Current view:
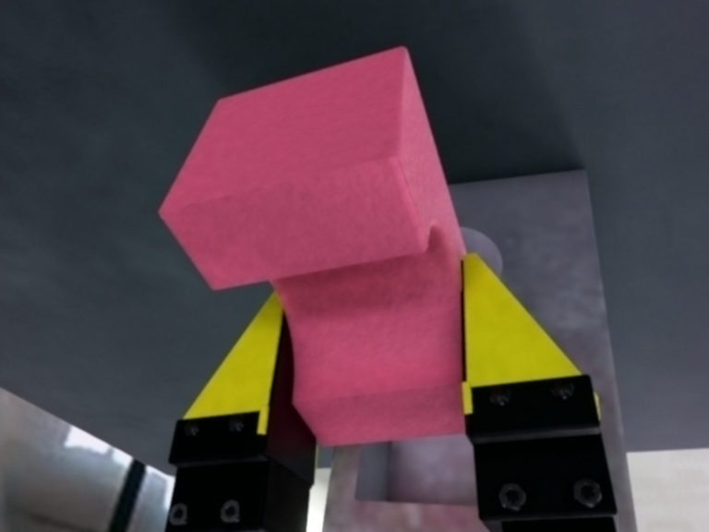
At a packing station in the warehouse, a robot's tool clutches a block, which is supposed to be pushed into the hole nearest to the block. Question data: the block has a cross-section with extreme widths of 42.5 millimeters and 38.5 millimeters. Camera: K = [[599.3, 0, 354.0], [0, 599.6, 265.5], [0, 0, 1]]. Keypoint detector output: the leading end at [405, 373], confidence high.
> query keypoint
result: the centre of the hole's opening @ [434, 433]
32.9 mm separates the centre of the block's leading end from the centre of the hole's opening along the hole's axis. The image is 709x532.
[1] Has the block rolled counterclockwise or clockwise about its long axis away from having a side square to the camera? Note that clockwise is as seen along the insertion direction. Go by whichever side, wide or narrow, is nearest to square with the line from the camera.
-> Clockwise

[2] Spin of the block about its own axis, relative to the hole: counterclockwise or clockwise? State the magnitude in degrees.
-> Counterclockwise, 5 degrees

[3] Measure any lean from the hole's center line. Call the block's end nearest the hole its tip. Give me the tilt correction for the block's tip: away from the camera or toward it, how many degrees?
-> Away from the camera, 8°

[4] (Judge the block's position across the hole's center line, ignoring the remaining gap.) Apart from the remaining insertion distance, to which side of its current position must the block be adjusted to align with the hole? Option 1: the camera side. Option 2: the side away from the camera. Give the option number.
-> 1

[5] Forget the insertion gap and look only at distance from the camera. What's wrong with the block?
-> Too far from the camera.
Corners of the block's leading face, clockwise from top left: [338, 329], [482, 307], [491, 431], [320, 446]
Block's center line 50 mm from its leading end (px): [340, 232]
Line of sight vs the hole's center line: 25 degrees
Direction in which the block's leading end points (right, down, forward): [0.33, 0.70, 0.63]
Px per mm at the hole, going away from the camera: 3.2
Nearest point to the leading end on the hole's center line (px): [411, 381]
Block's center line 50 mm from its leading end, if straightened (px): [350, 254]
